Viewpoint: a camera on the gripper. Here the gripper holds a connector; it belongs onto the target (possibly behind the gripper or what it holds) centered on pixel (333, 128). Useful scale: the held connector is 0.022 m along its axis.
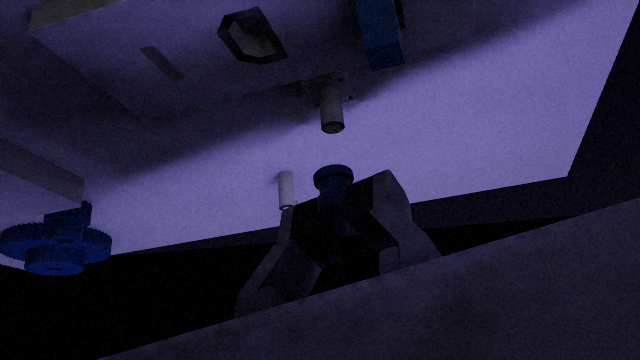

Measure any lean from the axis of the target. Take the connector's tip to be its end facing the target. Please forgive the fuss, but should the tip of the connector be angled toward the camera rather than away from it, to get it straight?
Yes
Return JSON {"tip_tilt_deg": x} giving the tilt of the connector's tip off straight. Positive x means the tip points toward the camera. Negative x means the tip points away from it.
{"tip_tilt_deg": -6.8}
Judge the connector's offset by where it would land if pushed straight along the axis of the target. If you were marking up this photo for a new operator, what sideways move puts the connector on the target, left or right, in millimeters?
Right, 1.6 mm
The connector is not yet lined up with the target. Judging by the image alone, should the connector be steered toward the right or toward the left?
Toward the right
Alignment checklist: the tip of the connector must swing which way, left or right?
right
